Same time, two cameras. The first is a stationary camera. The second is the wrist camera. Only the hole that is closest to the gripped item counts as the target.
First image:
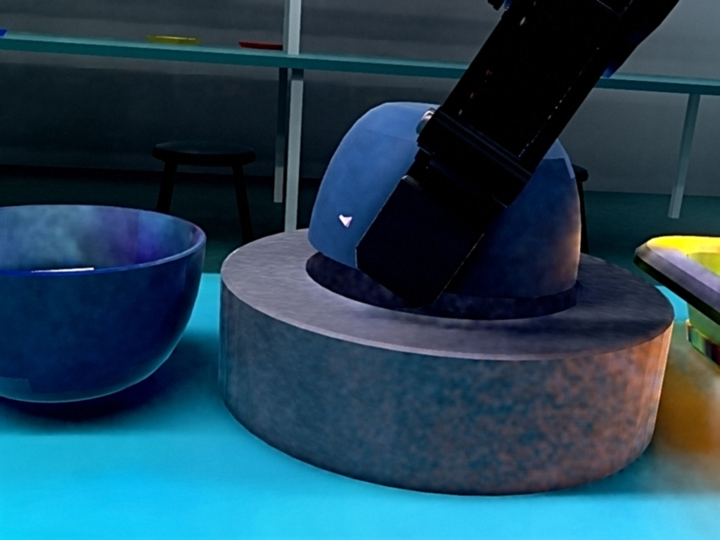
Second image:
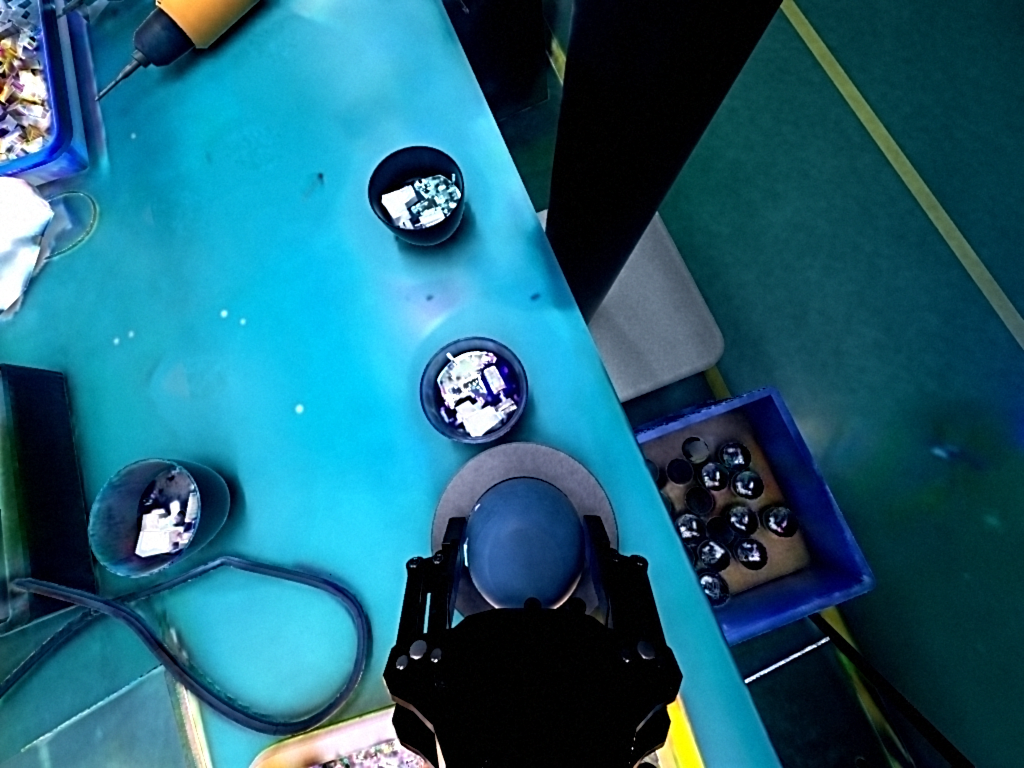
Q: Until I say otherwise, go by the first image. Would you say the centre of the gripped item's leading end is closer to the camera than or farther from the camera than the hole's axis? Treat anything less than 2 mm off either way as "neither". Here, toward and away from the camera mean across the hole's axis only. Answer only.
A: neither
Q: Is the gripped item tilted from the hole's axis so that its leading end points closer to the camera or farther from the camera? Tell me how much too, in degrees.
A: closer, 1°
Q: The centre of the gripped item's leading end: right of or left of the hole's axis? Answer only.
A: left
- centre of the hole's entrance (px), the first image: (443, 273)
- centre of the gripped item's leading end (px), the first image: (440, 254)
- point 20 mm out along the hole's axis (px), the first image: (451, 188)
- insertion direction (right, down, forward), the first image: [-0.07, 0.96, 0.27]
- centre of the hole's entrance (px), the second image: (524, 537)
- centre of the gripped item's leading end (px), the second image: (524, 537)
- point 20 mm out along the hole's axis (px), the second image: (524, 549)
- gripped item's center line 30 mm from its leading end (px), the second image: (526, 563)
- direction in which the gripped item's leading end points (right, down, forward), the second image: [0.01, 0.10, 0.99]
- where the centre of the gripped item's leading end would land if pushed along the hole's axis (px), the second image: (524, 535)
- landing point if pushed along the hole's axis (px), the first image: (438, 272)
